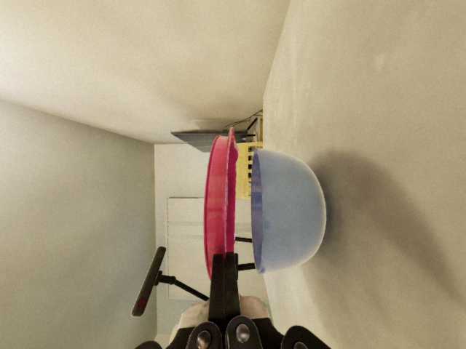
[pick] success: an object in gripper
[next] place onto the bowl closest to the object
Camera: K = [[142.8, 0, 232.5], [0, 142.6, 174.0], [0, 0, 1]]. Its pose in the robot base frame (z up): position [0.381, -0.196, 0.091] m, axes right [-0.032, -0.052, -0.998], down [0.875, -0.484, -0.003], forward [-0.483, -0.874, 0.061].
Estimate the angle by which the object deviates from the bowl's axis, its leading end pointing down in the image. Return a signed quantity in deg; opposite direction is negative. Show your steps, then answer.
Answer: Leading end at [237, 201]
20 mm back along its center line: [221, 201]
If it were straight, that would be at [221, 201]
The difference has a component of 0.1 px up in the image
At about 0.83 px/mm, that's 0.1 / 0.83 = 0.1 mm
Its rear end leans asin(0.1 / 20) = 0° that way
Answer: 0
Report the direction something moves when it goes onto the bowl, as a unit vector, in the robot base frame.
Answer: [0.00, 0.00, -1.00]
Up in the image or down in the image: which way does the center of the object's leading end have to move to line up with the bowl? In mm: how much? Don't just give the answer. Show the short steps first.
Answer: Leading end at [237, 201], bowl at [254, 205]
Gap along the axis ≈ 21.4 mm
Pushed straight on, it lands at [255, 202]
Its miss has a component of 3.1 px up in the image
Scale that way ≈ 0.8 px/mm
Offset = 3.1 / 0.8 = 3.9 mm
Answer: down, 3.9 mm
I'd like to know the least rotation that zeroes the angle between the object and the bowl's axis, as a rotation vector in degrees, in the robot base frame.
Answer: [0, 0, 0]
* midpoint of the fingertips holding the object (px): [225, 265]
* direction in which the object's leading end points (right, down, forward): [1.00, 0.01, -0.06]
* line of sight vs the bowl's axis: 85°
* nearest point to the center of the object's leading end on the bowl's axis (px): [238, 205]
